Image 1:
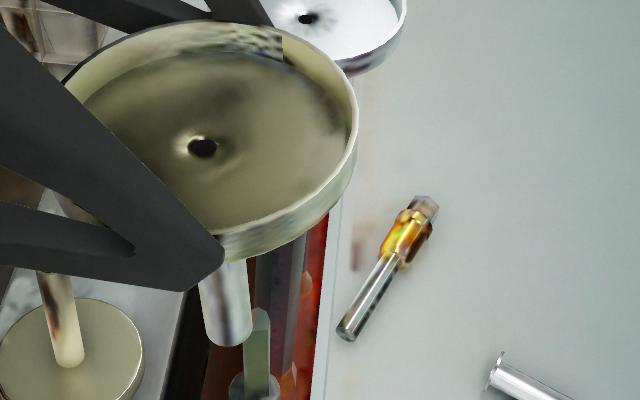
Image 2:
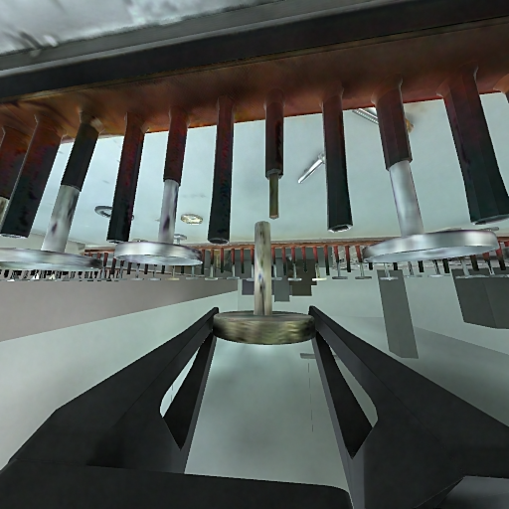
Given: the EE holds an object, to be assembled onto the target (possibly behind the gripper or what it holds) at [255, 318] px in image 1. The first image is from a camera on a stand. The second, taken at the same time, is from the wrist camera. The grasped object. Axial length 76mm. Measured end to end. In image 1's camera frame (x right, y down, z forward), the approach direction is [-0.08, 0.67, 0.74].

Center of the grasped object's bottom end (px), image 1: [229, 327]
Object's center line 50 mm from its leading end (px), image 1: [212, 200]
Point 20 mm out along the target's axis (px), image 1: [258, 275]
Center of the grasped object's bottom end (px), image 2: [262, 224]
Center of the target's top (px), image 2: [274, 217]
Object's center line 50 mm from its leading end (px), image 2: [262, 289]
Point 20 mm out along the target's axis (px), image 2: [274, 240]
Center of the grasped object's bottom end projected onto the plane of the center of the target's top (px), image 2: [262, 215]
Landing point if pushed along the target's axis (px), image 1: [228, 344]
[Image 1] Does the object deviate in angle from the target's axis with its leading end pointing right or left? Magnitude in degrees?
Right, 5°
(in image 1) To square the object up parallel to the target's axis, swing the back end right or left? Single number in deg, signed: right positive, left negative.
5
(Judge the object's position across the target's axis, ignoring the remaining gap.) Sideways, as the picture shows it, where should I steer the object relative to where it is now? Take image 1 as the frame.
Further right
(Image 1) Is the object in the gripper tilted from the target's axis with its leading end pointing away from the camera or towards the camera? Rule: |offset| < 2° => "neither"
neither
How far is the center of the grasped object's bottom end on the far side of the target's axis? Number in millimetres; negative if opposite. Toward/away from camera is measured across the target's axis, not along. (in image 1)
-8.6
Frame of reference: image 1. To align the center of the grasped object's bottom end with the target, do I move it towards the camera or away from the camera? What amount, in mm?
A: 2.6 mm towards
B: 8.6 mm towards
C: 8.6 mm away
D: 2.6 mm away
C
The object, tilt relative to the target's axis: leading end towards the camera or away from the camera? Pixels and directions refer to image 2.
Away
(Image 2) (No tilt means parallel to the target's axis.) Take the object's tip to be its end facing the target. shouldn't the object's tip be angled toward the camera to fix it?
yes
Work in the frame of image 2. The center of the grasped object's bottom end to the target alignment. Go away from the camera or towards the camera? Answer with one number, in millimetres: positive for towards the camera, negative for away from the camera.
-6.0
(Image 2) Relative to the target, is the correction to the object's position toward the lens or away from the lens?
Away from the lens
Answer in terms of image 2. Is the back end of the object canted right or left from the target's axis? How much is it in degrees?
0°
